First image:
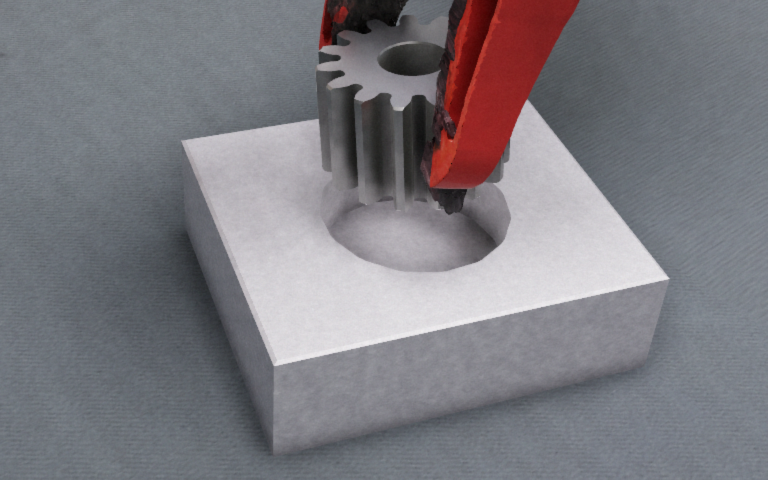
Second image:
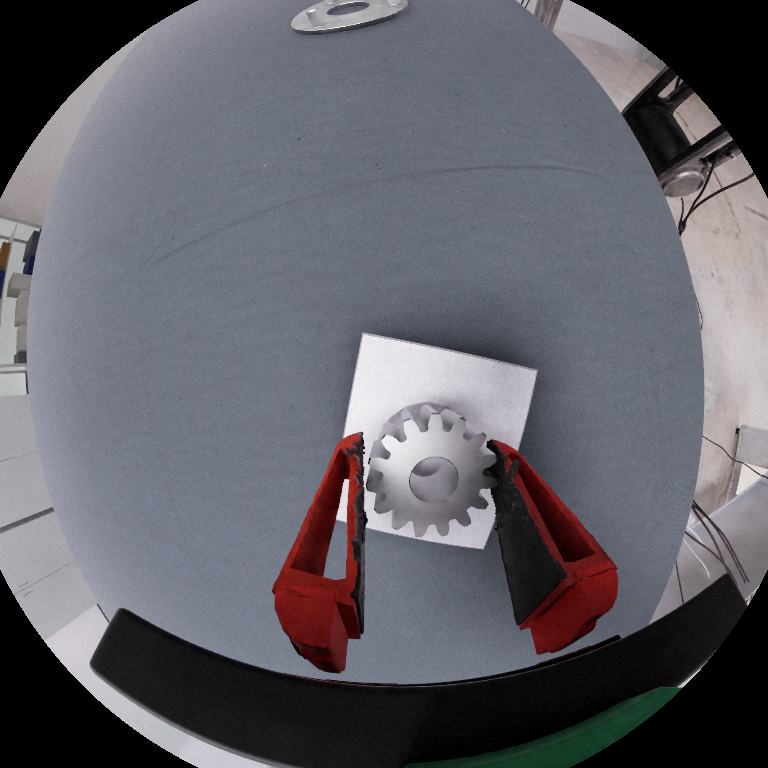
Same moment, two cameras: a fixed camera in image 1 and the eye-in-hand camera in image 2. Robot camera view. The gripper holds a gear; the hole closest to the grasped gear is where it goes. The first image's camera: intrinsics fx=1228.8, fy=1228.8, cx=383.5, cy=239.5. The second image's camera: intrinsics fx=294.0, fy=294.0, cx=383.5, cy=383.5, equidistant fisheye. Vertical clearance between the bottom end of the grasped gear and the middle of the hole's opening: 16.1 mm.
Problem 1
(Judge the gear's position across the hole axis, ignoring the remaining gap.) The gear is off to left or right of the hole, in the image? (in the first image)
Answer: Left

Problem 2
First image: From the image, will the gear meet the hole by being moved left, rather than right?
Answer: No

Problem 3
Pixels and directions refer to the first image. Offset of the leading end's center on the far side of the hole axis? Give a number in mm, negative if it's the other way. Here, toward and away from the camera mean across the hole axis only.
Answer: -2.1

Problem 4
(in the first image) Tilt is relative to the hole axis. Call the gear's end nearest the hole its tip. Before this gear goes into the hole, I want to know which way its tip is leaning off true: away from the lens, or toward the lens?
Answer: Toward the lens

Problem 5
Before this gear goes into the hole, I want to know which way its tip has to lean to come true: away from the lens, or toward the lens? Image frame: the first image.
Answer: Away from the lens

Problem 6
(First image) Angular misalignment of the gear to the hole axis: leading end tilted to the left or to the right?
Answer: Right

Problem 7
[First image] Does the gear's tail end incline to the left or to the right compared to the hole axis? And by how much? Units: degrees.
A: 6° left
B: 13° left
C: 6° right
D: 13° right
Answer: A

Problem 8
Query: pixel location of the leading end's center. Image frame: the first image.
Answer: [415, 158]

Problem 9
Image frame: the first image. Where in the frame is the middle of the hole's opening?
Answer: [415, 208]

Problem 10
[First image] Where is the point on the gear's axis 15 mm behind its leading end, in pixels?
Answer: [414, 101]

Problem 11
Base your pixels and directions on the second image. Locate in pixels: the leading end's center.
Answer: [424, 458]

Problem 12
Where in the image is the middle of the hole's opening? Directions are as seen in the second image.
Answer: [426, 451]

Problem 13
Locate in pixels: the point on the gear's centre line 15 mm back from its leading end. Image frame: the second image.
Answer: [429, 470]

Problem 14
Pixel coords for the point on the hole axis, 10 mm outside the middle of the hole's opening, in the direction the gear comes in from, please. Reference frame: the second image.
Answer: [427, 458]

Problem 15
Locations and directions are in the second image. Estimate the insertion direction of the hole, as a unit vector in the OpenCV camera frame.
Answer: [0.13, -0.06, 0.99]

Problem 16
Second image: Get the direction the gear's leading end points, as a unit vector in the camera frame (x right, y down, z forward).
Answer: [0.02, -0.02, 1.00]

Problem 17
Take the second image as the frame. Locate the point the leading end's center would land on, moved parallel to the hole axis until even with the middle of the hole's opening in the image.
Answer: [424, 447]

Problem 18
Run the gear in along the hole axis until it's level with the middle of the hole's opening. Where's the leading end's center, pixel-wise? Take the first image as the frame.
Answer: [409, 213]

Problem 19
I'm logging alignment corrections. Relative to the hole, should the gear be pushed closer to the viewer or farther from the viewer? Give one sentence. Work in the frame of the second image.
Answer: It should be pushed farther from the viewer.

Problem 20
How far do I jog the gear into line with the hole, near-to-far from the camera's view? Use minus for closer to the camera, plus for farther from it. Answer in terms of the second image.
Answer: +2.2 mm
